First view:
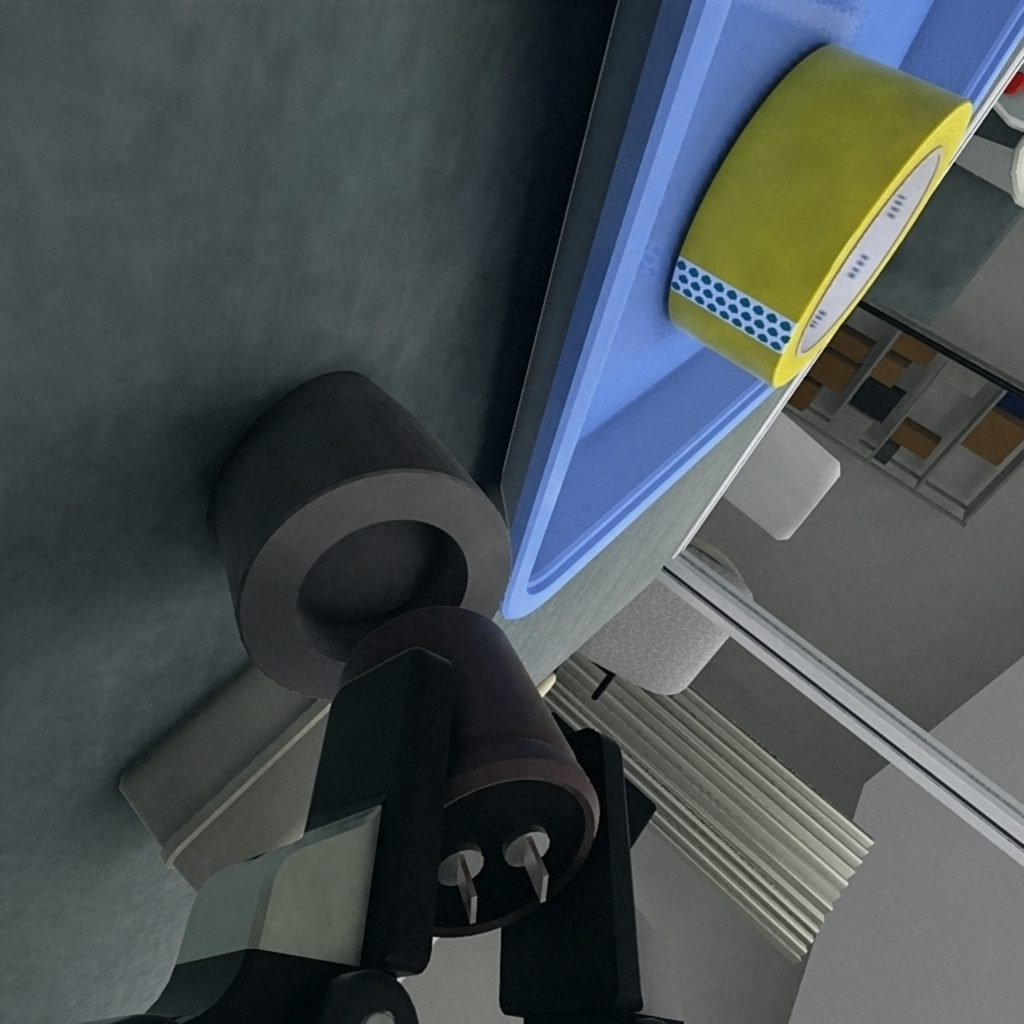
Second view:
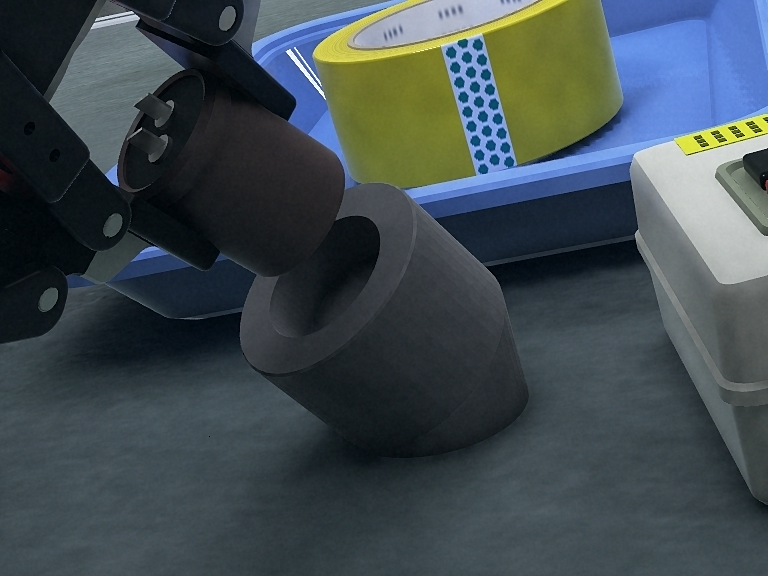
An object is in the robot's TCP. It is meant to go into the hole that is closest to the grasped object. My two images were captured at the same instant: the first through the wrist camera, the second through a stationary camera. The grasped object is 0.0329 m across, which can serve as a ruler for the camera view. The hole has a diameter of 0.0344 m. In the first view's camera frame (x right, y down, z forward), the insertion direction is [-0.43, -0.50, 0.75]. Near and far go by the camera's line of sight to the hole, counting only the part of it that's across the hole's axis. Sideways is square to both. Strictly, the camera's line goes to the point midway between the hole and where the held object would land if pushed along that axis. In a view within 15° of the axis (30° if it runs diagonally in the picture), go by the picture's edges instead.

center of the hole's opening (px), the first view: (386, 595)
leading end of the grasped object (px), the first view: (427, 679)
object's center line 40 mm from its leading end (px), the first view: (497, 866)
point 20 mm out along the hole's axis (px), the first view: (420, 663)
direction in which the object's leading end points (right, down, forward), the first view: [-0.34, -0.43, 0.84]
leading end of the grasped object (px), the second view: (297, 214)
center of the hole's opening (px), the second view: (323, 275)
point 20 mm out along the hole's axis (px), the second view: (266, 227)
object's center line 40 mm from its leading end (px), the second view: (156, 128)
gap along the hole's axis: 0.0176 m
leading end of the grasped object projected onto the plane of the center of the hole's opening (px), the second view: (347, 257)
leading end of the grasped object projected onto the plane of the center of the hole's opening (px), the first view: (398, 620)
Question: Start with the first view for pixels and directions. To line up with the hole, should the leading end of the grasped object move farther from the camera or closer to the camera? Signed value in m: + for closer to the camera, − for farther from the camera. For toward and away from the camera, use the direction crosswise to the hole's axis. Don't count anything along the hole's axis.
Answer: 0.0074
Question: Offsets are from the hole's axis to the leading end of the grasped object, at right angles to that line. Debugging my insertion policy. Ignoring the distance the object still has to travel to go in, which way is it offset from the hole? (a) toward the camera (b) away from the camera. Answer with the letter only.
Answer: b
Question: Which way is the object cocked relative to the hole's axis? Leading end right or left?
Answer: right
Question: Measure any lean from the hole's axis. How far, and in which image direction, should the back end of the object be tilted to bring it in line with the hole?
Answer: 4° to the right
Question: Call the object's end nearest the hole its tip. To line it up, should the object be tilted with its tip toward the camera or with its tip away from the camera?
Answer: Tilt it 7° with its tip toward the camera.
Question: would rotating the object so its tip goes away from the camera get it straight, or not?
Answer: no
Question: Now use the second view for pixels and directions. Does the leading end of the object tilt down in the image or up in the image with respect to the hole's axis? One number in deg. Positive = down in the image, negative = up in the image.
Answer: -8
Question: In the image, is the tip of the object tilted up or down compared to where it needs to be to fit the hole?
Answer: up
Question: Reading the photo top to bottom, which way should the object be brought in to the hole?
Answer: Toward the bottom
